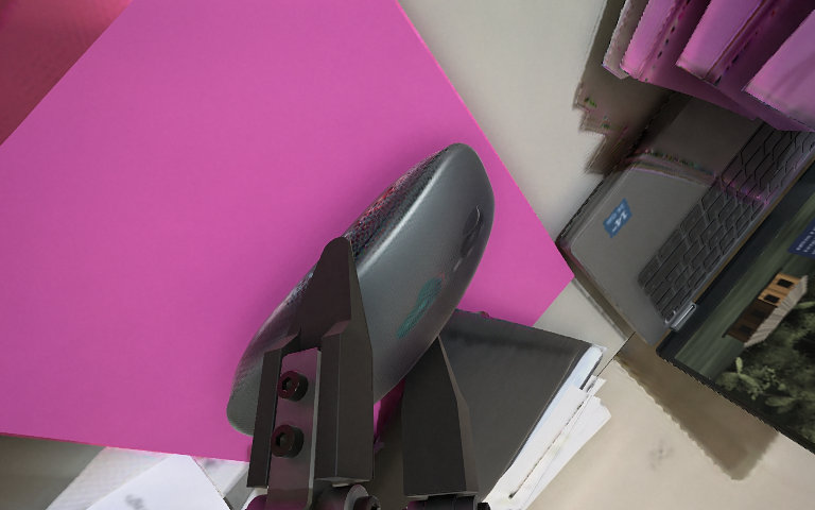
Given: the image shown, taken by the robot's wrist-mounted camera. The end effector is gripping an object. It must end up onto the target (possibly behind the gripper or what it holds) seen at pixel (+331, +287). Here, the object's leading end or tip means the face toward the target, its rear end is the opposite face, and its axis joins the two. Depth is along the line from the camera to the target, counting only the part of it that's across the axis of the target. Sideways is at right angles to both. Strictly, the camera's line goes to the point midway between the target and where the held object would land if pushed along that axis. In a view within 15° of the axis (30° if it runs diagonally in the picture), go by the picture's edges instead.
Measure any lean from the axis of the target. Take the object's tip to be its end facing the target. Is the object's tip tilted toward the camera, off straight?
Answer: Yes.

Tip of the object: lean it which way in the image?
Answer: Right

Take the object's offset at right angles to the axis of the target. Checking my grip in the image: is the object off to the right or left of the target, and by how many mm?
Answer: Right, 10 mm

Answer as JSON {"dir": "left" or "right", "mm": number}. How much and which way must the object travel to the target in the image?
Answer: {"dir": "left", "mm": 10}

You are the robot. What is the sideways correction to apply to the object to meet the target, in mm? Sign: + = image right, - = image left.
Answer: -10 mm
